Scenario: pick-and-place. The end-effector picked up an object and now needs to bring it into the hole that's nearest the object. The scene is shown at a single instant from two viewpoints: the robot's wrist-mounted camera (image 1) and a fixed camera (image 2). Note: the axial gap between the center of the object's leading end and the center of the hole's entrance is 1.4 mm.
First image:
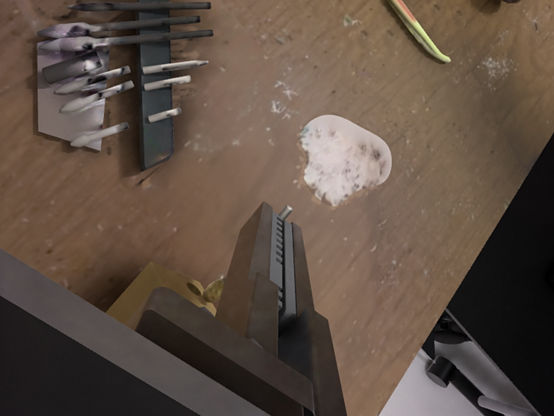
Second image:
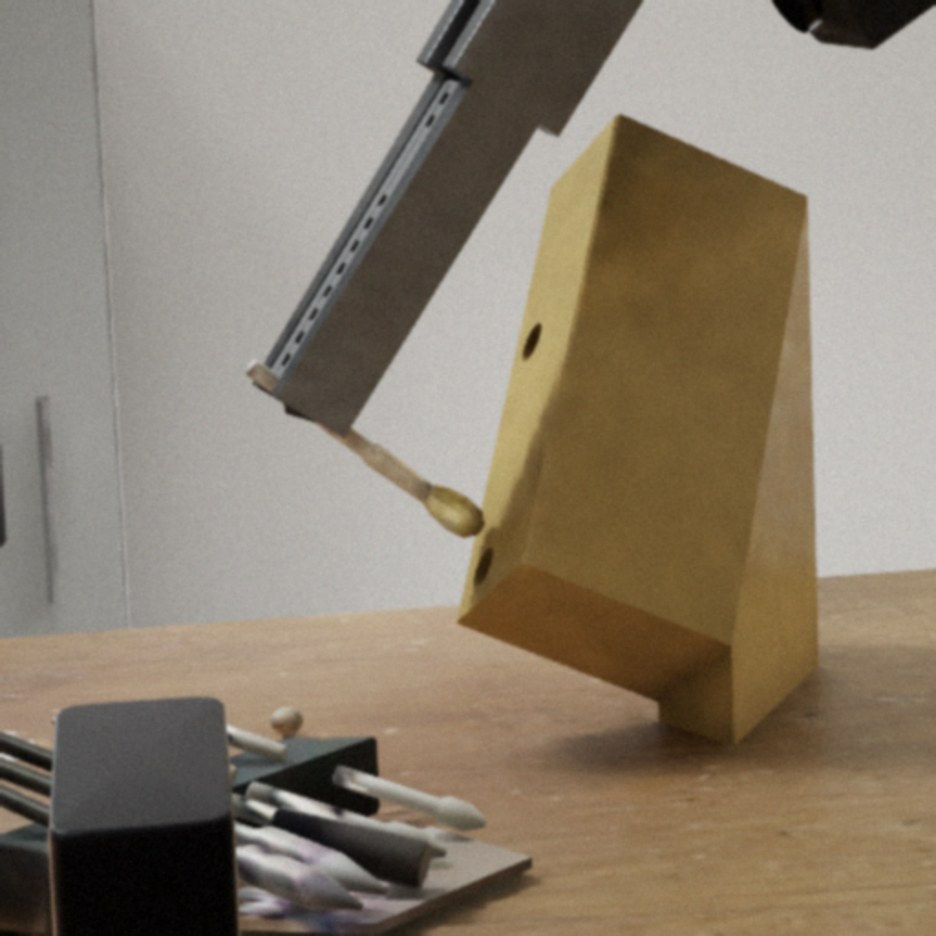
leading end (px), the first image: (206, 300)
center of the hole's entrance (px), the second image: (483, 567)
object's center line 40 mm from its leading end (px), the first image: (277, 217)

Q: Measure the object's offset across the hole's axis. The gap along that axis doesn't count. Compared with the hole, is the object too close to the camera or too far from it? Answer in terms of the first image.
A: Too close

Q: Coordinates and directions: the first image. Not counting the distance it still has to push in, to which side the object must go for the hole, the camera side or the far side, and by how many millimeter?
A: To the far side, 4 mm.
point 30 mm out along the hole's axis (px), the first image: (250, 226)

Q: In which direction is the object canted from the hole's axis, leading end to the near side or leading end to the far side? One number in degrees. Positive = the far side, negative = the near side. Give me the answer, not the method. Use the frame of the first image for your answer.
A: 14
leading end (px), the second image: (479, 529)

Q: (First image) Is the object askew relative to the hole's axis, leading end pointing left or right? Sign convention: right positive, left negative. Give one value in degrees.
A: 2

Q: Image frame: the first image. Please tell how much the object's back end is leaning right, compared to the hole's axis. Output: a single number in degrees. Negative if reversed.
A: -2
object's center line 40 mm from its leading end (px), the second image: (278, 385)
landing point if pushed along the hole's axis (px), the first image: (203, 303)
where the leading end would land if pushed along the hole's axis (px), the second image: (487, 533)
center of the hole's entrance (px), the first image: (193, 289)
